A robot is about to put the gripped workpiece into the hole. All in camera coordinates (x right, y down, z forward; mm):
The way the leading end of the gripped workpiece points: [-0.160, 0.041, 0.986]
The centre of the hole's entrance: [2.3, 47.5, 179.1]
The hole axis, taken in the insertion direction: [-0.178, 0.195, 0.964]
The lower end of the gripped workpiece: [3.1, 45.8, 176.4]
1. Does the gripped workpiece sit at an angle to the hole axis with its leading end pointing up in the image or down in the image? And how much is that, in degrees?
9.0 degrees up
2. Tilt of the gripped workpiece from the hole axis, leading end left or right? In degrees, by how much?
0.9 degrees right
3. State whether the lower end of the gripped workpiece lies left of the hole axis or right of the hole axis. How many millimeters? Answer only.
0 mm
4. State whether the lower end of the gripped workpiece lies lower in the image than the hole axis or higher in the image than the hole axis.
Higher
